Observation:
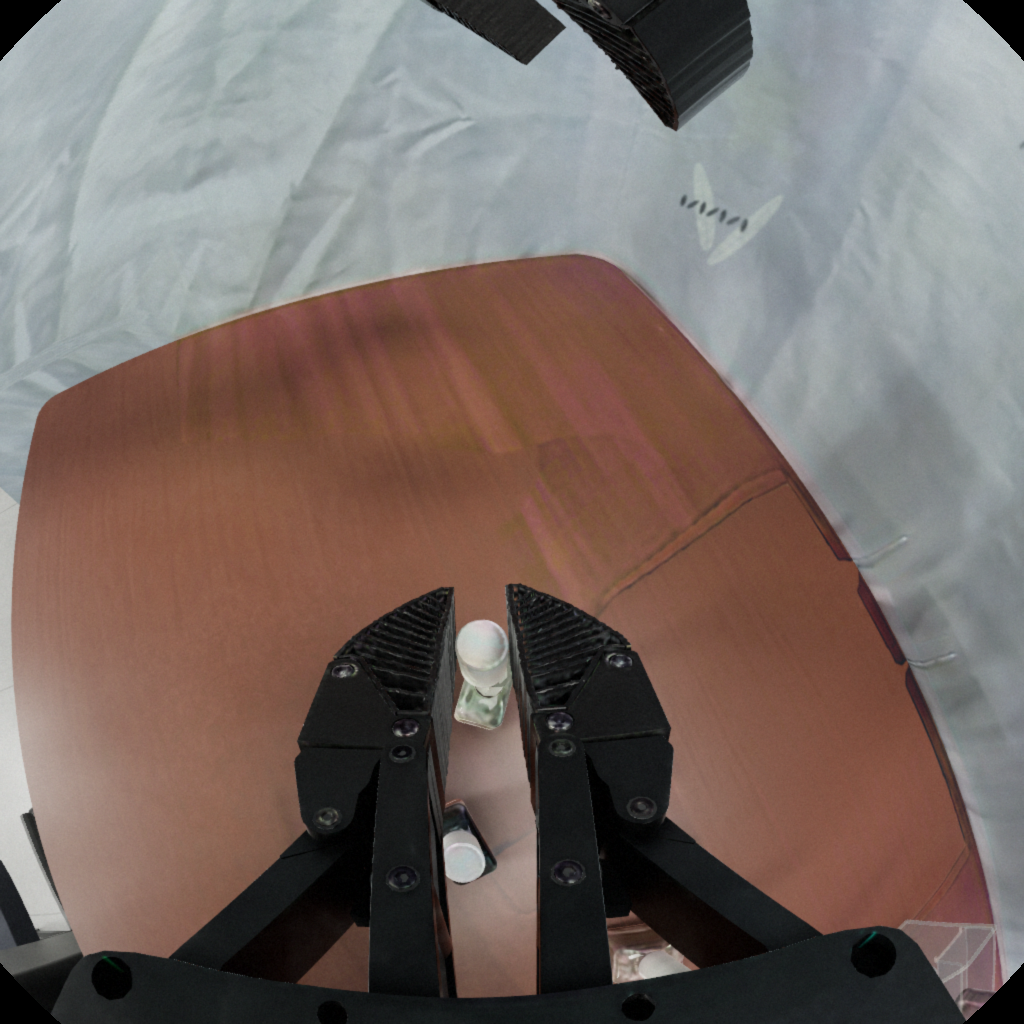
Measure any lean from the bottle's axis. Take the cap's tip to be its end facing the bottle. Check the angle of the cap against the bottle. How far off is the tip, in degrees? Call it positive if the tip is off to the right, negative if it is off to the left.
+6°

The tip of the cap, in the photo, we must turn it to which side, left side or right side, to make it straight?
left

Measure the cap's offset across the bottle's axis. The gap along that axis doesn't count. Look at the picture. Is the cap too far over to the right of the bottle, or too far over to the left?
left

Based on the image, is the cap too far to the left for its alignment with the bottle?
Yes

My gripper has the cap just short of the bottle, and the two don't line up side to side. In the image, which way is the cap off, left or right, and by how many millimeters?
Left, 6.0 mm
